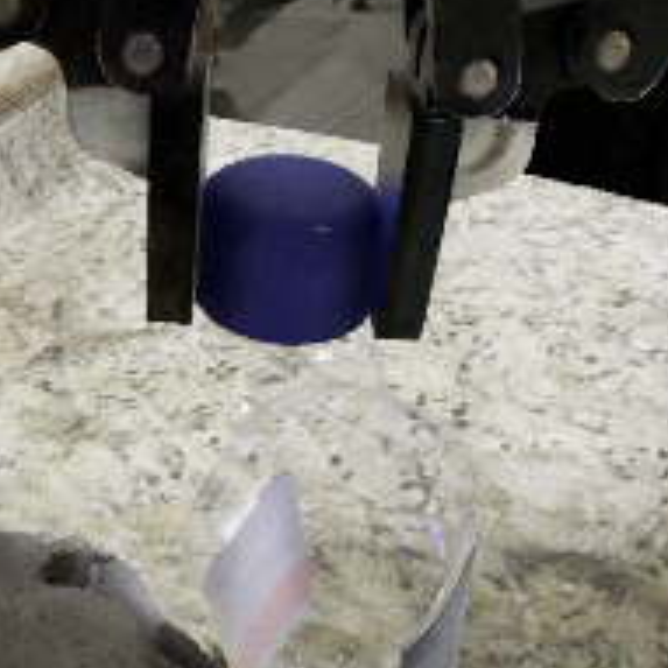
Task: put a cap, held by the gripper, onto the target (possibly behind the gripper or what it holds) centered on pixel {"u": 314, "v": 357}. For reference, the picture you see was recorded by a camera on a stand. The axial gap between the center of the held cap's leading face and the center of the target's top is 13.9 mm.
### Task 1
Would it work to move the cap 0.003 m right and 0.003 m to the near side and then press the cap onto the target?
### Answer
Not yet. Swing the cap's top 13° left and 4° to the near side, pivoting on its leading end. Then make that move, and guide it straight on.
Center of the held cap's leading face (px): (283, 290)
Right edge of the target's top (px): (384, 345)
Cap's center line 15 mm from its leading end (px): (290, 213)
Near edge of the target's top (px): (322, 410)
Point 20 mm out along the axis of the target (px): (301, 269)
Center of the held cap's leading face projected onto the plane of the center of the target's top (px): (293, 349)
